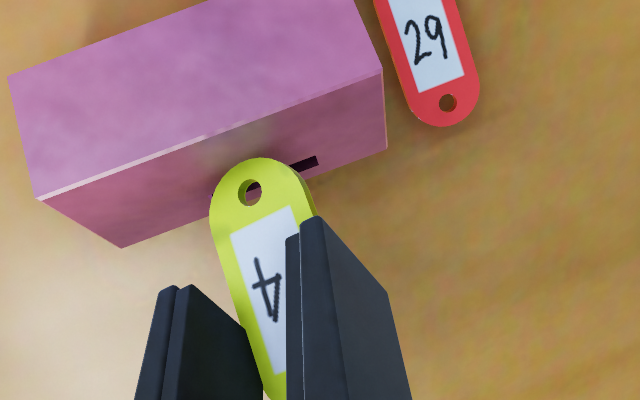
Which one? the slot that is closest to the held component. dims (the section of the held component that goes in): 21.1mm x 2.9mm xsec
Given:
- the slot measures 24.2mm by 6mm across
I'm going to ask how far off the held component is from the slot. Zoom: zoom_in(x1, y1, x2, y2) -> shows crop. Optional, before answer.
zoom_in(60, 40, 350, 330)
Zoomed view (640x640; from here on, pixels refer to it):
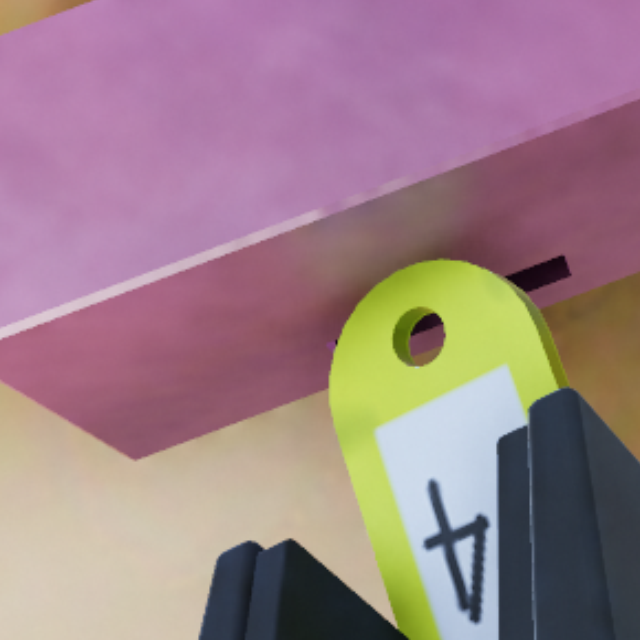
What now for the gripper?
Twist the held component 19 degrees clockwise, as seen from its back end. Shift the held component 2.9 mm to the right and 11.8 mm further from the camera. Then slide it straight in.
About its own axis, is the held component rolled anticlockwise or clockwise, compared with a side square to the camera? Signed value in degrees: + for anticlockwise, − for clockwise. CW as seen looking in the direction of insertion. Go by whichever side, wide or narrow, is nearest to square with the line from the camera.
25
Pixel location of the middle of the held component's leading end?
(404, 274)
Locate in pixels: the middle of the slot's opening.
(450, 309)
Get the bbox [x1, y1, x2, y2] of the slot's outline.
[324, 254, 571, 362]
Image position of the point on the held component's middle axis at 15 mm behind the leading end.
(456, 428)
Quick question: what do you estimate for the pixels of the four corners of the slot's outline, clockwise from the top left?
(324, 344), (564, 254), (571, 275), (341, 362)
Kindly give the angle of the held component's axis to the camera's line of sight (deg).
68
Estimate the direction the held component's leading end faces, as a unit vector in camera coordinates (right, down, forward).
[-0.33, -0.90, 0.29]
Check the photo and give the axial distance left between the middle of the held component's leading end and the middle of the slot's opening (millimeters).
0.1
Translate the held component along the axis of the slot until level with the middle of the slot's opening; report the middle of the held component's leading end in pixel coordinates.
(404, 274)
